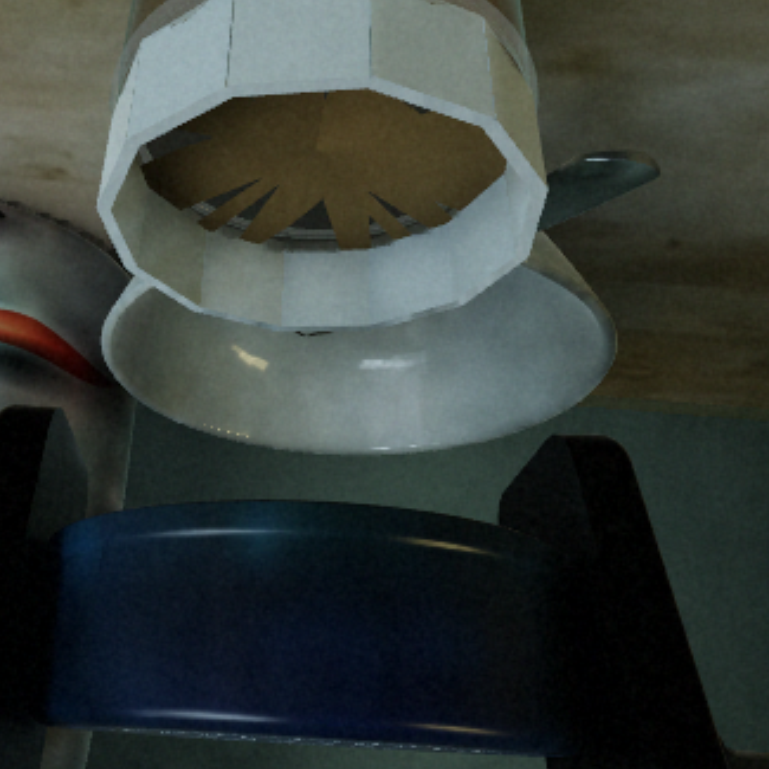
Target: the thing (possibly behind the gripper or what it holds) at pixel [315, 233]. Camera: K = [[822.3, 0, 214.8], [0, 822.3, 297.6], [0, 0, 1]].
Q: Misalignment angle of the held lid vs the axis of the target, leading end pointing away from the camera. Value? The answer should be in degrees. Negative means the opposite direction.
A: -1
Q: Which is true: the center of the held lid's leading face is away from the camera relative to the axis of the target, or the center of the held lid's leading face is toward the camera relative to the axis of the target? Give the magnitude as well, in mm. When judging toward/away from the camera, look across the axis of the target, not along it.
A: 17 mm away
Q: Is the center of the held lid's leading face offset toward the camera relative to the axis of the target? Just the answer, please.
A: no
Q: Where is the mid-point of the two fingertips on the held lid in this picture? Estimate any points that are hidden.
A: (300, 430)
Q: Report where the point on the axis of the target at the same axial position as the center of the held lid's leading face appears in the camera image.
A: (310, 524)
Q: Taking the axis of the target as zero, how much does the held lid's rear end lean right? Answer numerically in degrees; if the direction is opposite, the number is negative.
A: 1
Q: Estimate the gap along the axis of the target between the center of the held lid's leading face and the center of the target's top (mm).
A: 31
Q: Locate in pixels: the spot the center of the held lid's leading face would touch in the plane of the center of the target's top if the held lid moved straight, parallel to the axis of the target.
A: (303, 310)
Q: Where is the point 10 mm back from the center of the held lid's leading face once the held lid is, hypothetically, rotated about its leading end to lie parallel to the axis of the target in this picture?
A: (295, 670)
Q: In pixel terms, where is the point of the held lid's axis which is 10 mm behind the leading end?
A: (296, 670)
